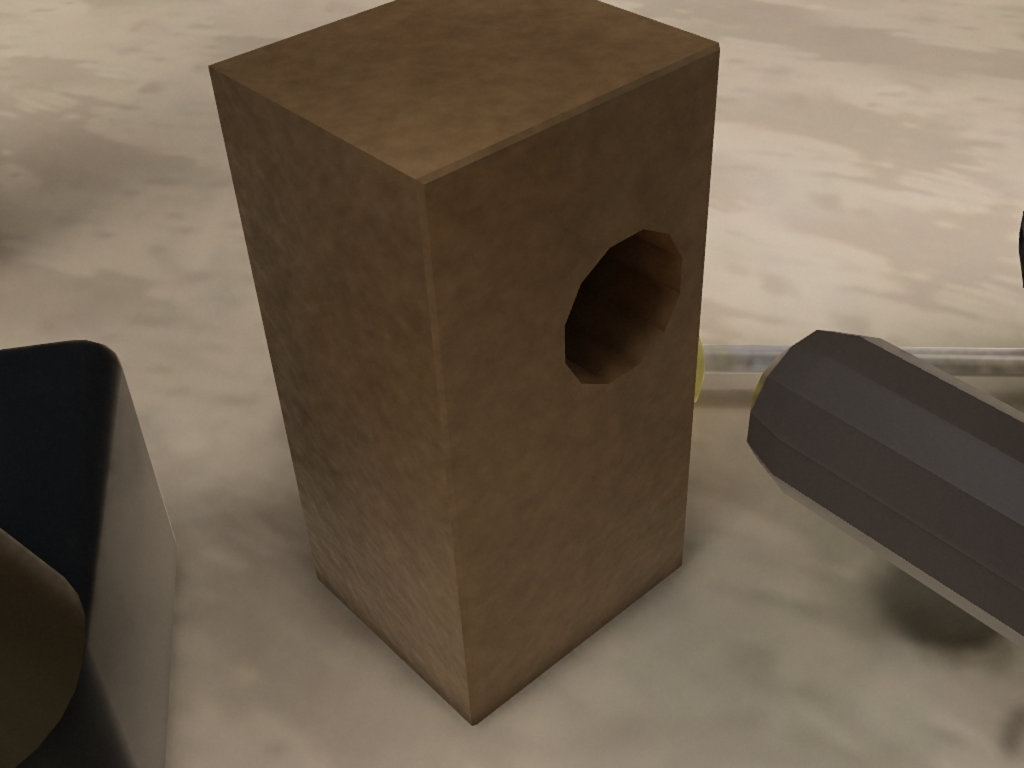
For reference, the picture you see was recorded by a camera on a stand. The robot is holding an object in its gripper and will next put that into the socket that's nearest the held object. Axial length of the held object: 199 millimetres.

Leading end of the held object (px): (776, 385)
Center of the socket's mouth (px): (625, 309)
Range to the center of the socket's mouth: 17.4 cm
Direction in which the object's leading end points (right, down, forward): [-0.67, -0.45, 0.59]
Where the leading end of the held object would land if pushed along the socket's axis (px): (639, 309)
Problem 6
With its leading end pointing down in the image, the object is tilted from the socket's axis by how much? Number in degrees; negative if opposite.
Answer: 0
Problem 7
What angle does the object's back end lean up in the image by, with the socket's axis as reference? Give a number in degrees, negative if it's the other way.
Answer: 0
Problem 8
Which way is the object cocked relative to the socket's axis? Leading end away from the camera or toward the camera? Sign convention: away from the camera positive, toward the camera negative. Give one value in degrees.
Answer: -1
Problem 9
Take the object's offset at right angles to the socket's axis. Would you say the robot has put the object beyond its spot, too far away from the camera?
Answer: Yes
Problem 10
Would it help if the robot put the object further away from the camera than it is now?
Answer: No
